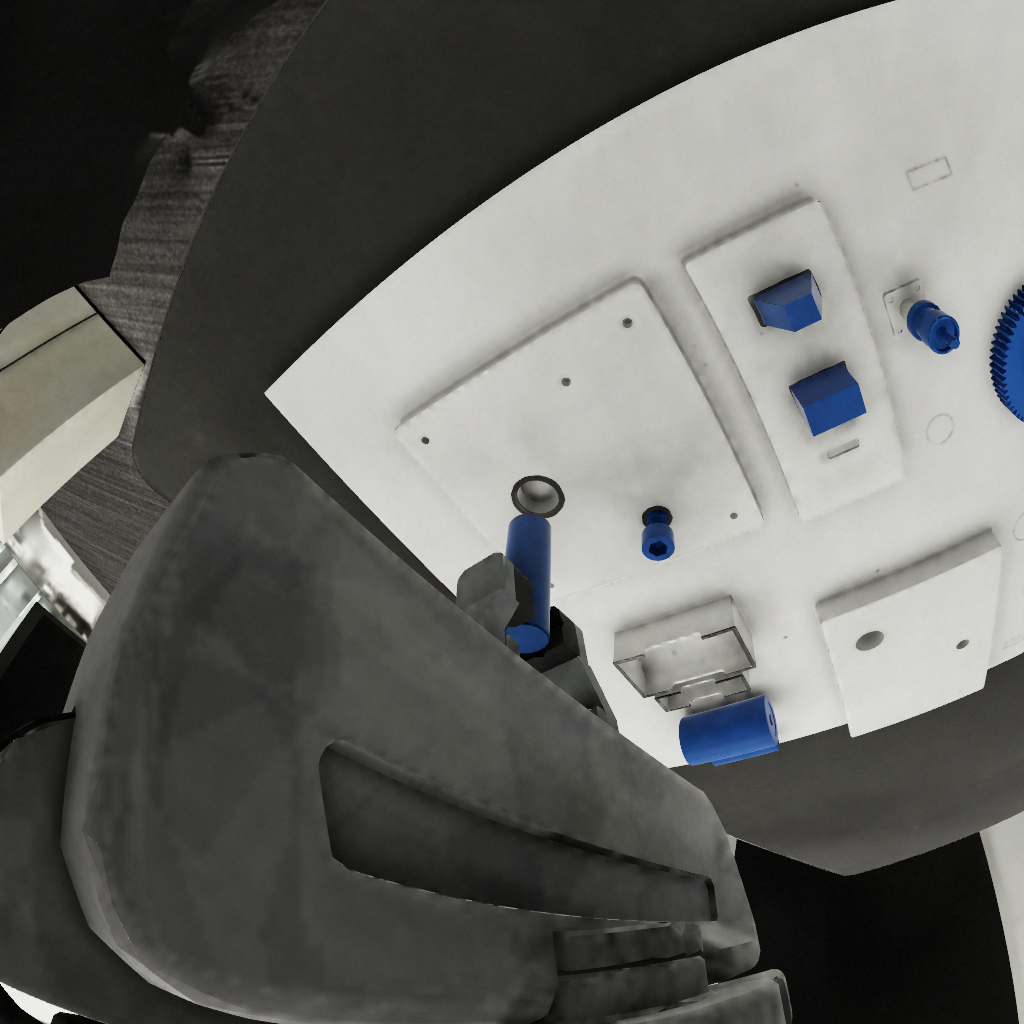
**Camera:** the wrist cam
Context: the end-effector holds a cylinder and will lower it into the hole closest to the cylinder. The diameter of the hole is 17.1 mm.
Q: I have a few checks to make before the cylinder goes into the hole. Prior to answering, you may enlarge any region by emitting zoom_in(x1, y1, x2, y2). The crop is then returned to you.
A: zoom_in(420, 410, 650, 640)
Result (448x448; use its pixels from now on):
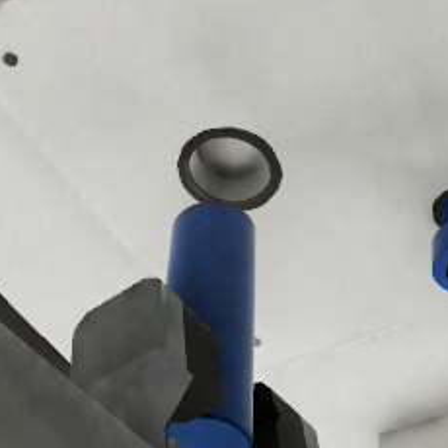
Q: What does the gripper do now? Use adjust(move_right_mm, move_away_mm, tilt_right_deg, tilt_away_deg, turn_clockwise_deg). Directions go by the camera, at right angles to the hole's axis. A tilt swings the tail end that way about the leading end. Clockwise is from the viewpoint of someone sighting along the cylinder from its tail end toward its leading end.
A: adjust(0.2, 1.8, -7, 0, 0)
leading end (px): [213, 231]
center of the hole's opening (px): [229, 171]
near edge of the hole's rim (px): [236, 138]
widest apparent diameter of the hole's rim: 82 px
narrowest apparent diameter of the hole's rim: 65 px
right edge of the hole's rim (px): [269, 181]
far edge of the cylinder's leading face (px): [206, 261]
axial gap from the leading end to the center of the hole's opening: 22 mm
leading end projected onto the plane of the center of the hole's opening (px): [230, 164]
